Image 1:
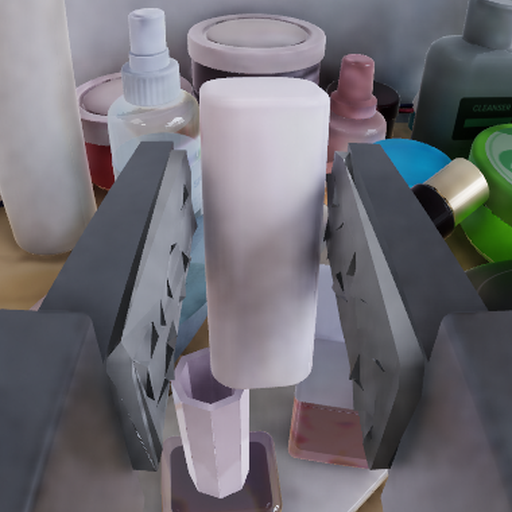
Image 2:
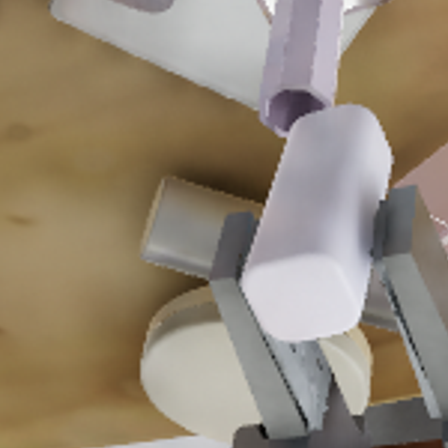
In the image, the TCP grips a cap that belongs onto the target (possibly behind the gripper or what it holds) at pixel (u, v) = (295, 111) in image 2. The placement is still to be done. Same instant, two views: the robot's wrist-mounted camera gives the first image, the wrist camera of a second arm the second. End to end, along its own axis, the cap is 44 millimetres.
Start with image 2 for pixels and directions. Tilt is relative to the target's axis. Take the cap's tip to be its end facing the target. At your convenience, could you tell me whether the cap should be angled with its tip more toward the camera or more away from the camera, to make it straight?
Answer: Toward
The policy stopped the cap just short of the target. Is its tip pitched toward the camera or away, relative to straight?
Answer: Its tip is pitched away from the camera.
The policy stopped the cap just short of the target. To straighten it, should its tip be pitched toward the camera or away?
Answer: Its tip should be pitched toward the camera.
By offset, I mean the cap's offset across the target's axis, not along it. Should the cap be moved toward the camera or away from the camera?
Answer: away from the camera
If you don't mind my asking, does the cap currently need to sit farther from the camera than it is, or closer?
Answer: farther
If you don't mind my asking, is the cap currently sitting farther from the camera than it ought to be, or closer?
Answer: closer
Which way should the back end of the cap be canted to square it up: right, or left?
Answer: It should be canted right.
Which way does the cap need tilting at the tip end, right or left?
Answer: Left
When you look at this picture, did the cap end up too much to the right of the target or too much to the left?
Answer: right
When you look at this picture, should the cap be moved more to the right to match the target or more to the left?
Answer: left
